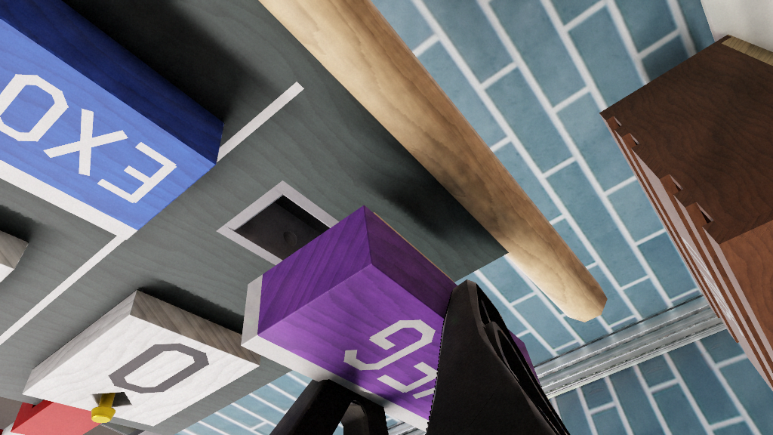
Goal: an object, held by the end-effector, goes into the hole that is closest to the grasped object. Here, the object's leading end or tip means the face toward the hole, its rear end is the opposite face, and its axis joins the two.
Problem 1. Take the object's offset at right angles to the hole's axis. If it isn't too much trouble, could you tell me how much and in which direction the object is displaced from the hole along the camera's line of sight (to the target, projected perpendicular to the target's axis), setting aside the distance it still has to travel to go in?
6.8 mm toward the camera

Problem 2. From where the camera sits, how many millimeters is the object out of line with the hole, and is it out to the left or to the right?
24.6 mm, to the right

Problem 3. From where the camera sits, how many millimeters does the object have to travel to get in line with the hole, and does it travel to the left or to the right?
24.6 mm, to the left

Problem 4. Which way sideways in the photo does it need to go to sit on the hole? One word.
left

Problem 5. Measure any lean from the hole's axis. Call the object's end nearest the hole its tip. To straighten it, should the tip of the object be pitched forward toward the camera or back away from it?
The tip should be pitched forward toward the camera.

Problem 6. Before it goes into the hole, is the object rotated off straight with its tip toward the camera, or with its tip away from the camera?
It's rotated with its tip away from the camera.

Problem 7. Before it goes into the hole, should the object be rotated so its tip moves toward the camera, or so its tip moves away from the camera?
It should be rotated so its tip moves toward the camera.
